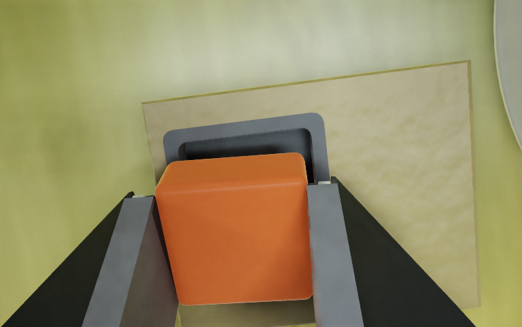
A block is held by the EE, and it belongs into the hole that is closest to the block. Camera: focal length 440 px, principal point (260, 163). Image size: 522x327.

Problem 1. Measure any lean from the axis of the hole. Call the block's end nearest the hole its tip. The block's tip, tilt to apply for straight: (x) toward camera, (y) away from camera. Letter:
y

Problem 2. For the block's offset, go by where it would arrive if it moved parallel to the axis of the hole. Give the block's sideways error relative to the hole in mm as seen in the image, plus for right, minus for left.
-2 mm

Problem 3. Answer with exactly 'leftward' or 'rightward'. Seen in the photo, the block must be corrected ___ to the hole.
rightward

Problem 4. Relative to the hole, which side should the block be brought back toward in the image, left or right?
Right

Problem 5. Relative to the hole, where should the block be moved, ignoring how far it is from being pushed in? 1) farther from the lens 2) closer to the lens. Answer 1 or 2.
2

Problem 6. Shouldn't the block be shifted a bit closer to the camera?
Yes

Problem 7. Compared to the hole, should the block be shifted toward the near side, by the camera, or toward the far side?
Toward the near side, 2 mm.

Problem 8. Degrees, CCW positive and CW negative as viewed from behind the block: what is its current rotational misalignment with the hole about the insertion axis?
-2°

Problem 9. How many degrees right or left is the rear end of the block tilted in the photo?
3° right.
